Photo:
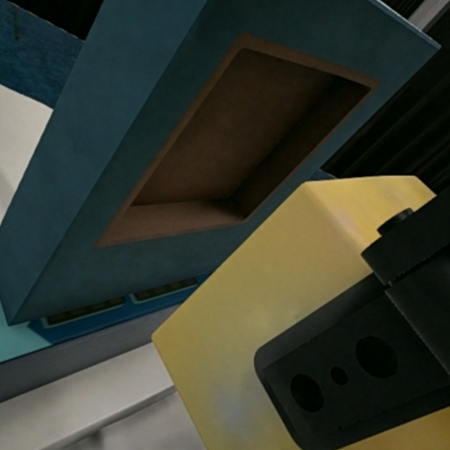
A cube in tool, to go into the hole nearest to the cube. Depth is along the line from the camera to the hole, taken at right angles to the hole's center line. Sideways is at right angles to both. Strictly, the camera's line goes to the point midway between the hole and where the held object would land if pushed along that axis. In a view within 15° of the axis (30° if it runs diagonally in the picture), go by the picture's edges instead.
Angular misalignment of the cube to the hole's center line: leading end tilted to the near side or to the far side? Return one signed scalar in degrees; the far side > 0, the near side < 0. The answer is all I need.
0

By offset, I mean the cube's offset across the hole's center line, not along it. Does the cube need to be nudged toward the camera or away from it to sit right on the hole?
Toward it

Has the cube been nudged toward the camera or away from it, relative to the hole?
Away from it

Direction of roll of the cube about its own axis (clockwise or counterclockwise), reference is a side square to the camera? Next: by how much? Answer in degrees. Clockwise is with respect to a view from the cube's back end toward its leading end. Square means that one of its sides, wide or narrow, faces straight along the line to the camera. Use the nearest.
Counterclockwise, 31°

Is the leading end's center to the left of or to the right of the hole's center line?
Left

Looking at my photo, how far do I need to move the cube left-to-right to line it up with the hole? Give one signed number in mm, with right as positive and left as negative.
+6.5 mm

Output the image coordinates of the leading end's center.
[286, 250]

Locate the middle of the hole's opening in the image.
[244, 161]

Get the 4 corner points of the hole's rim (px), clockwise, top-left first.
[243, 43], [373, 87], [244, 220], [103, 241]

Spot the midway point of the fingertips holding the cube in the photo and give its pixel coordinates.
[356, 348]

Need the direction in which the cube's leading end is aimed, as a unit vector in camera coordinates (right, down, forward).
[-0.47, -0.73, 0.49]

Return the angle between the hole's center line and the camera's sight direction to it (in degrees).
65°

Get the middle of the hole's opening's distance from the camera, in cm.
14.3 cm

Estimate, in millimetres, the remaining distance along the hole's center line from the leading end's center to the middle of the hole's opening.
31.4 mm

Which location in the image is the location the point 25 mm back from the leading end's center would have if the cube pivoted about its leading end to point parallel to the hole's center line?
[340, 324]

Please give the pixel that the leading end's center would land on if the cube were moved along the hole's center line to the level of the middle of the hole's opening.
[231, 176]

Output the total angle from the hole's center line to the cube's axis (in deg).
0°
